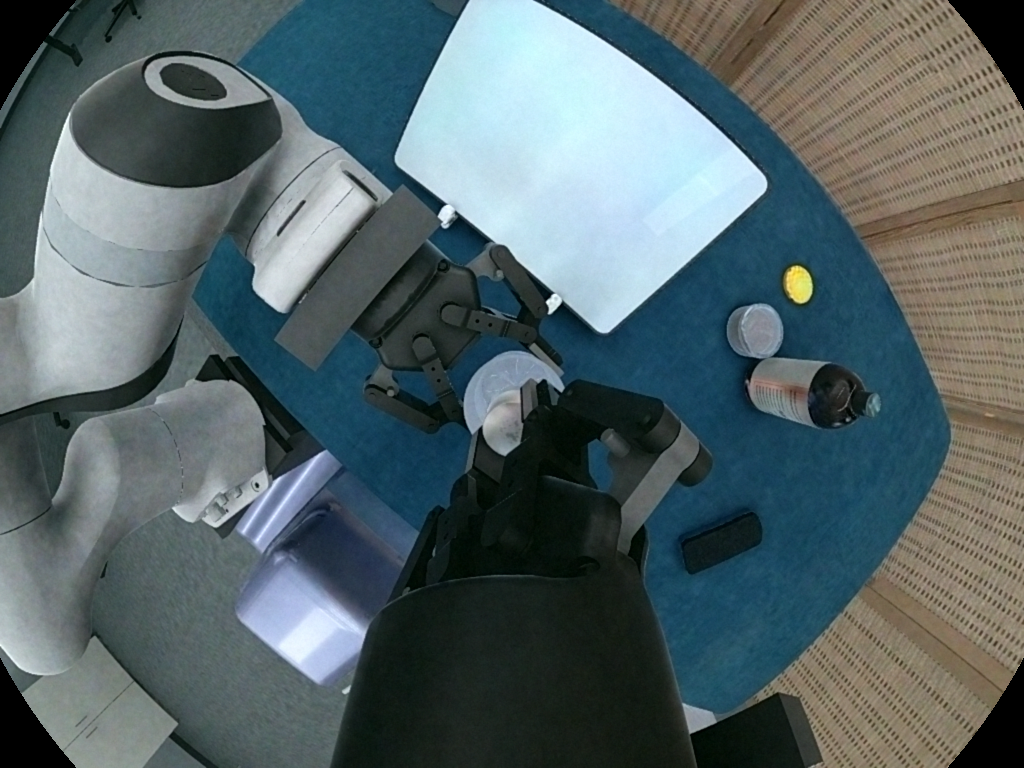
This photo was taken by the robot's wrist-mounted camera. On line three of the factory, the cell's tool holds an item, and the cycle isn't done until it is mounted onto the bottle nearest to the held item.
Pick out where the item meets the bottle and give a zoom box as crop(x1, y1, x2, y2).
crop(460, 350, 580, 470)
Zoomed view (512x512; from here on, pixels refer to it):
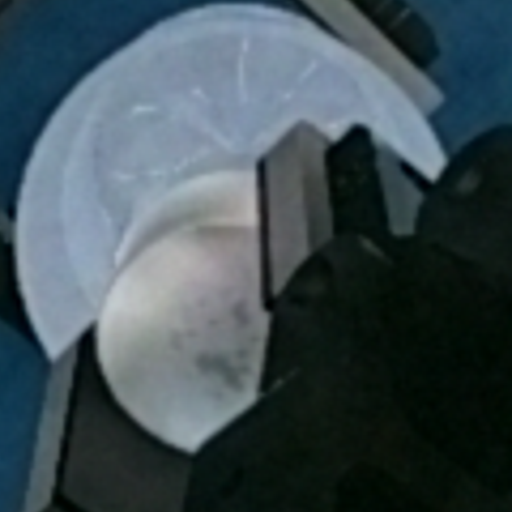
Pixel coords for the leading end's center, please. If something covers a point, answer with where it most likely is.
(239, 288)
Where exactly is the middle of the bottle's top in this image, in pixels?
(238, 276)
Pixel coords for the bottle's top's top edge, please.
(238, 149)
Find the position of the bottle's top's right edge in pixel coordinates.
(365, 276)
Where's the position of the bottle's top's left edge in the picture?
(110, 275)
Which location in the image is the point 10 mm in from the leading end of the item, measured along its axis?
(233, 326)
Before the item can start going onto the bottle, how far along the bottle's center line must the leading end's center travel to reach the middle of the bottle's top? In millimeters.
Can't tell exactly when looking along the axis: roughly 4 to 26 mm. A look from the side would help.
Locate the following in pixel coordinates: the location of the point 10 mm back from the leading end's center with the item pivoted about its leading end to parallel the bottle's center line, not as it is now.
(239, 304)
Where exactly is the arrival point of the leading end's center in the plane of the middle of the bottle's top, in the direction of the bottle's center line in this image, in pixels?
(239, 276)
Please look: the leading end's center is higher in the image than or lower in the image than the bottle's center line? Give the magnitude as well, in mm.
0.0 mm
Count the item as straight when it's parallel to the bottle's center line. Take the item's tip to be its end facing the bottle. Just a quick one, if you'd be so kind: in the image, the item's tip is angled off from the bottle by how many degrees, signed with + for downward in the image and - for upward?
-15.3°
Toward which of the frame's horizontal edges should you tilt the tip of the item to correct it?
Toward the bottom edge
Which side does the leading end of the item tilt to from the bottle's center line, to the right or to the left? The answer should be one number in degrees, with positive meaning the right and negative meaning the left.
4.0
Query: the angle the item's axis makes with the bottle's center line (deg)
15.9
